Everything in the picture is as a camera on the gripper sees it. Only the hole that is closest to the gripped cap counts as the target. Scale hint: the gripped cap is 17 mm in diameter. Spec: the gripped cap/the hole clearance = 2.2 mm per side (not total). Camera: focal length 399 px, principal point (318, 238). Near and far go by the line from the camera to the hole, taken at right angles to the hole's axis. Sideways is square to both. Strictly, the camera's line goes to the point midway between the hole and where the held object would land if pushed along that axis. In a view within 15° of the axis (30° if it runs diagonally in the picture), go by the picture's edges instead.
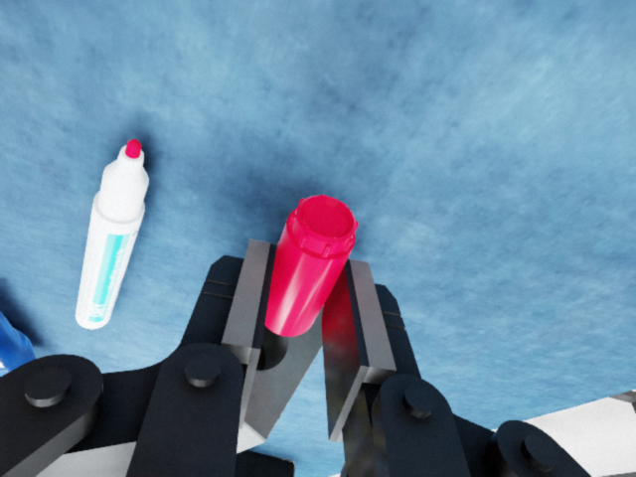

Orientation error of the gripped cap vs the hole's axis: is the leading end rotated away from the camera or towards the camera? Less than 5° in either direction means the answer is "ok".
Away

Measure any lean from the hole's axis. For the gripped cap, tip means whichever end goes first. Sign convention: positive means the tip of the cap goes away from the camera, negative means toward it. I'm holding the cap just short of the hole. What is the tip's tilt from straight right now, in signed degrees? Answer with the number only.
8

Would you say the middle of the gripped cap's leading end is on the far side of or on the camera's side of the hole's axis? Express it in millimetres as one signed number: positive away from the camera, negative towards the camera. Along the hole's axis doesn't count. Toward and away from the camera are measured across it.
+1.8

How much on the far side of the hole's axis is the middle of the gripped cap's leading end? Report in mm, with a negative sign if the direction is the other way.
+1.8

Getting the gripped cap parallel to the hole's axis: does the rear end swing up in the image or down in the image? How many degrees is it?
12° down

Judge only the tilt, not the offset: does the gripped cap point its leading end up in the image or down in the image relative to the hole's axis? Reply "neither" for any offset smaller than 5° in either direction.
Down

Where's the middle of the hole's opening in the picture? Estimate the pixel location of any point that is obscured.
(258, 337)

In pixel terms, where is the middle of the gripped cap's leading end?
(287, 310)

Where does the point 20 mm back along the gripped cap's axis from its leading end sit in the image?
(302, 275)

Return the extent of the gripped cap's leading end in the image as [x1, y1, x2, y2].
[258, 286, 314, 337]

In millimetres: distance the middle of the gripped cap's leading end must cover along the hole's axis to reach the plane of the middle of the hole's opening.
19.3 mm

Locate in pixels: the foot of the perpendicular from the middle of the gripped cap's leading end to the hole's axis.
(283, 314)

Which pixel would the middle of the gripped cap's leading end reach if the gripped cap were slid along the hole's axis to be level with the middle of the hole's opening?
(261, 333)
